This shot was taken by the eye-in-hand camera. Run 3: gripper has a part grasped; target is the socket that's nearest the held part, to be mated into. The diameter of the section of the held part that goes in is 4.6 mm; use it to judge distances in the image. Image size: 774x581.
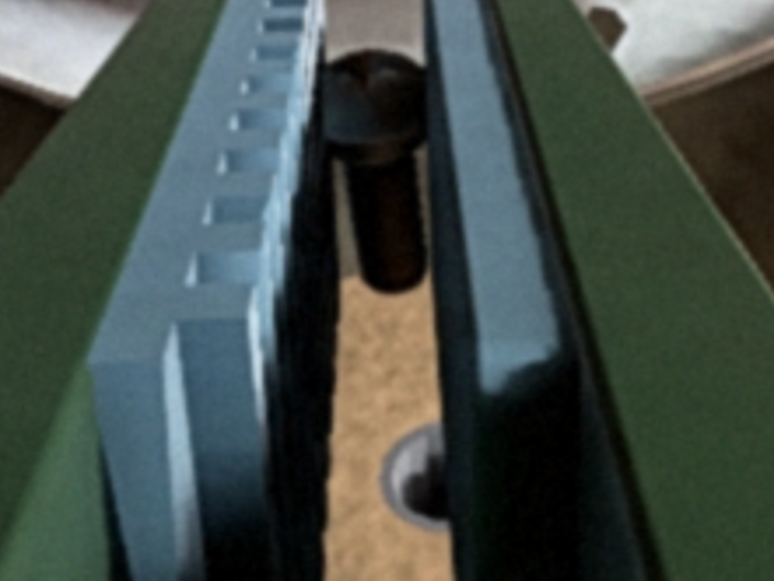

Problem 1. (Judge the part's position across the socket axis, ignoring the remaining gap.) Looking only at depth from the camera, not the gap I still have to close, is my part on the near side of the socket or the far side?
It's on the far side.

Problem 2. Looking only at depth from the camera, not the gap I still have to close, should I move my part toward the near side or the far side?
Toward the near side.

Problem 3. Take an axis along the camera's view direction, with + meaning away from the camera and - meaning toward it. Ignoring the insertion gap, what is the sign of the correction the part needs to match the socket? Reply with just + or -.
-

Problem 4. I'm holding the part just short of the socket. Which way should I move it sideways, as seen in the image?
Right.
